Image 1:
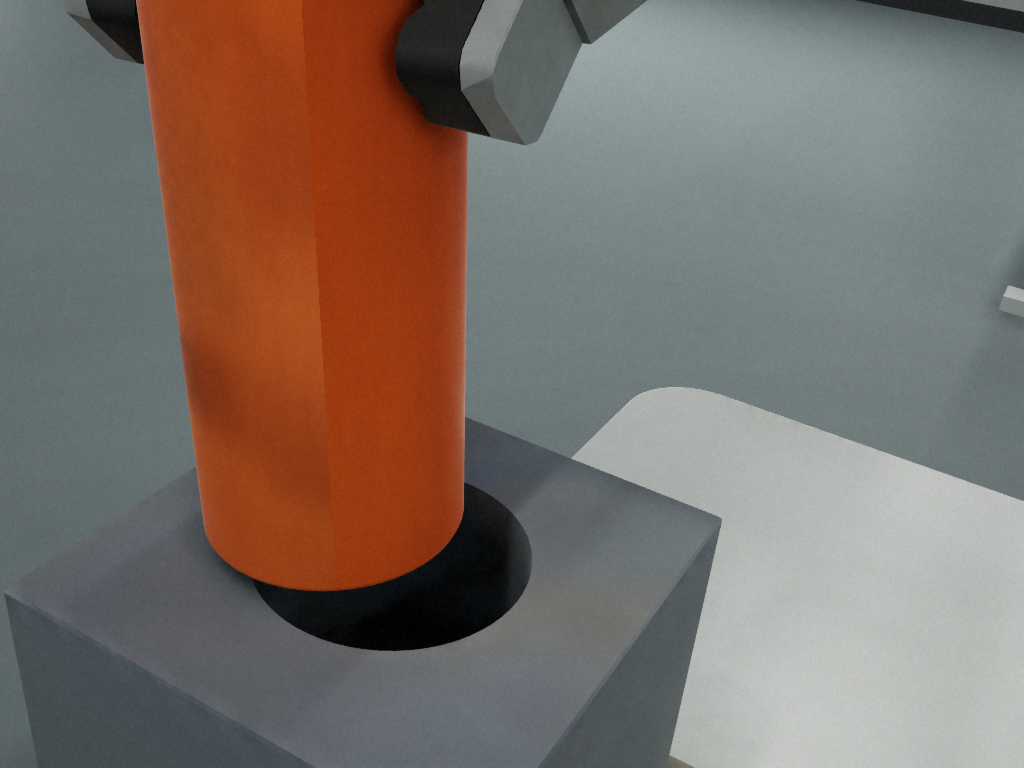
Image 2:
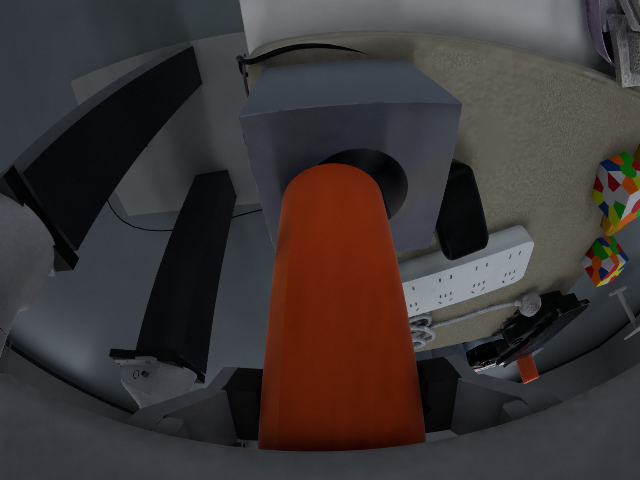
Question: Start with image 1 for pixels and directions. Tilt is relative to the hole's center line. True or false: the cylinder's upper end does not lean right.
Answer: true
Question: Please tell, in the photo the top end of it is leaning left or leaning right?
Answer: left
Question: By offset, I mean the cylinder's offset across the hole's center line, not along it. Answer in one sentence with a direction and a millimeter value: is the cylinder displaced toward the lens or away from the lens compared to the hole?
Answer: It is displaced 6.0 mm away from the lens.
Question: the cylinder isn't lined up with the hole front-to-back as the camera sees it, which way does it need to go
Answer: forward, toward the camera
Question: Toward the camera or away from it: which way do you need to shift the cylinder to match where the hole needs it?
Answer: Toward
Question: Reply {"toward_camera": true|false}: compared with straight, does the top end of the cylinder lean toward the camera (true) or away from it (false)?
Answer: {"toward_camera": false}
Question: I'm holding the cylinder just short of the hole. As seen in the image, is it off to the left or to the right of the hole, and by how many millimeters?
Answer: To the left, 10.1 mm
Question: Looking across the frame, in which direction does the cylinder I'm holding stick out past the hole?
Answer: To the left.
